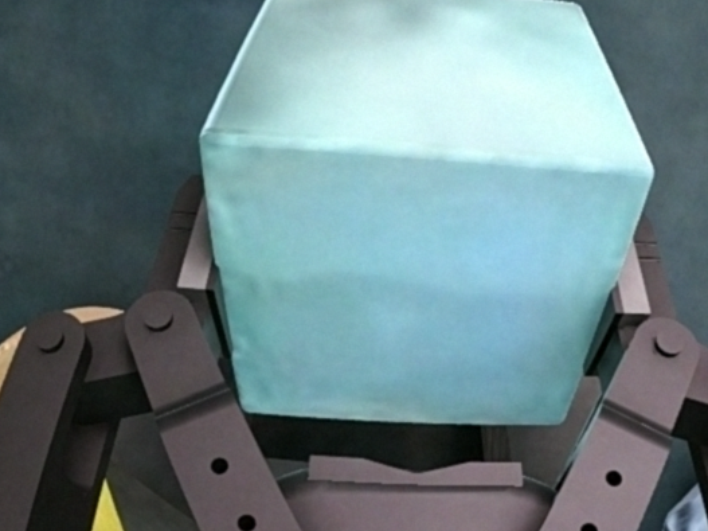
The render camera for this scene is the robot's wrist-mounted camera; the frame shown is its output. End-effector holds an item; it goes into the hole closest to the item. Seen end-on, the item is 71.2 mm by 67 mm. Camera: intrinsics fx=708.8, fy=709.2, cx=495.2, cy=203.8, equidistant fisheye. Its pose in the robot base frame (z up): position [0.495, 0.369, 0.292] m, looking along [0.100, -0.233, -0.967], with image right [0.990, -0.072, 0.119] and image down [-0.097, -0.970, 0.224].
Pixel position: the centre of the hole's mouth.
(368, 372)
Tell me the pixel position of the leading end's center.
(404, 311)
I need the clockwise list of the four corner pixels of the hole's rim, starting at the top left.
(260, 290), (490, 309), (513, 473), (211, 451)
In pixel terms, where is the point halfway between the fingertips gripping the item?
(416, 191)
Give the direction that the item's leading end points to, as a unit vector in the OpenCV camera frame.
[-0.15, 0.78, 0.61]
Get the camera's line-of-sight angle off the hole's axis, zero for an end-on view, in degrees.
49
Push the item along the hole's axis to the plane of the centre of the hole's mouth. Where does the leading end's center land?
(398, 382)
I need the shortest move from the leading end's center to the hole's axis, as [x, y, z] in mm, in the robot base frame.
[-7.7, 2.3, -2.9]
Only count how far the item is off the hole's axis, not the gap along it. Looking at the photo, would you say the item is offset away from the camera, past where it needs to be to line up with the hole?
No
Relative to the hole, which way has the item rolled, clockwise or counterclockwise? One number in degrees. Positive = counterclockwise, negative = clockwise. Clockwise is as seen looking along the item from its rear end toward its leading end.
+1
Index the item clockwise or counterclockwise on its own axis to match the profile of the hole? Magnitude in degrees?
1 deg clockwise
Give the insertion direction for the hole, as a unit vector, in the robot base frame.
[-0.18, -0.95, -0.25]
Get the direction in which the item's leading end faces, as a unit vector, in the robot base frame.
[-0.16, -0.89, -0.44]
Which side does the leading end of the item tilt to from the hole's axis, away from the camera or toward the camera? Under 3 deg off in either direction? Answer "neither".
away
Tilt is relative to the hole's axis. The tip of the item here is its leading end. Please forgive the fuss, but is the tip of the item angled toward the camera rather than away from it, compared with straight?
No
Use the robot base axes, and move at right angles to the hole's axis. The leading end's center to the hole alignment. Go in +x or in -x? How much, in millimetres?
7.7 mm -x
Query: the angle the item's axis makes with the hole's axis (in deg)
11
